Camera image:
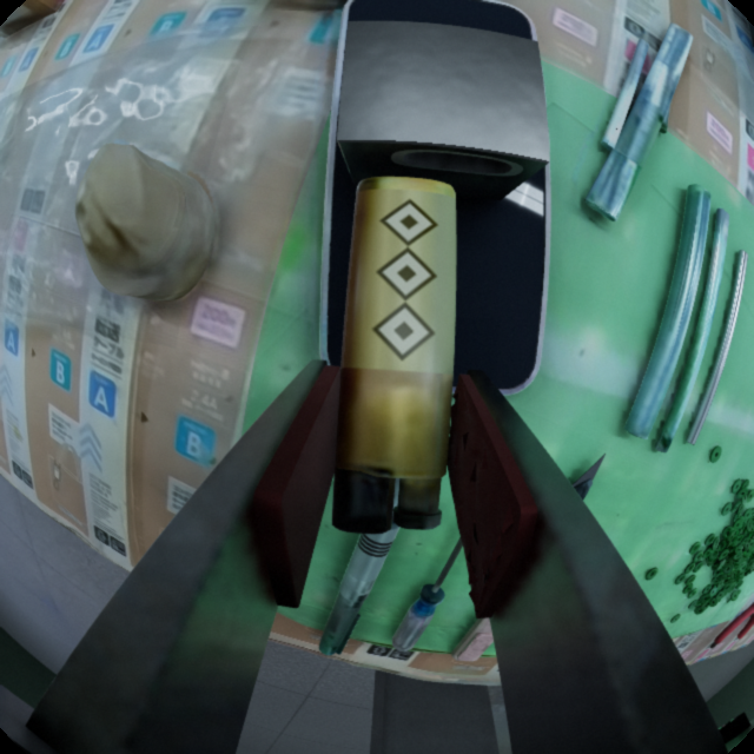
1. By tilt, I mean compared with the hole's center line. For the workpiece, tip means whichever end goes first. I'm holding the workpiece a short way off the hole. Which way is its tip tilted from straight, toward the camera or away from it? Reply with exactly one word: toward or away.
away
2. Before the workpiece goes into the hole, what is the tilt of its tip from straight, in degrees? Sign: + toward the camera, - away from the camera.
-17°
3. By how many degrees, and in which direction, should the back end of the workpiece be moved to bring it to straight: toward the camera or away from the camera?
17°, away from the camera
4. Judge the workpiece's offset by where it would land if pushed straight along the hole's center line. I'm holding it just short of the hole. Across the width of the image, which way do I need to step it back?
To the right.
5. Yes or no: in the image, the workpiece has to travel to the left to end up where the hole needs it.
No
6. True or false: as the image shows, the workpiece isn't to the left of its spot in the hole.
False
